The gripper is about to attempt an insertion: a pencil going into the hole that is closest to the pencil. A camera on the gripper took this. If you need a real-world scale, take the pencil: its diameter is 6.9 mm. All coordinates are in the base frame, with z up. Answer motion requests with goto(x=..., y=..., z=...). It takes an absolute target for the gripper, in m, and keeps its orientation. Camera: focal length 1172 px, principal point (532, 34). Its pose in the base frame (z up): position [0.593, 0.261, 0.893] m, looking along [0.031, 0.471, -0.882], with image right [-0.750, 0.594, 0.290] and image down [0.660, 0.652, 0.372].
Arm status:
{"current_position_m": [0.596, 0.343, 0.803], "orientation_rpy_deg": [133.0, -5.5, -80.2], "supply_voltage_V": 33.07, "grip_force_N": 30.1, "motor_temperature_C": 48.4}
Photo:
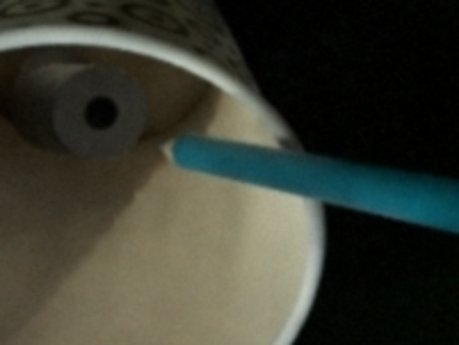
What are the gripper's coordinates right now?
[0.596, 0.343, 0.803]
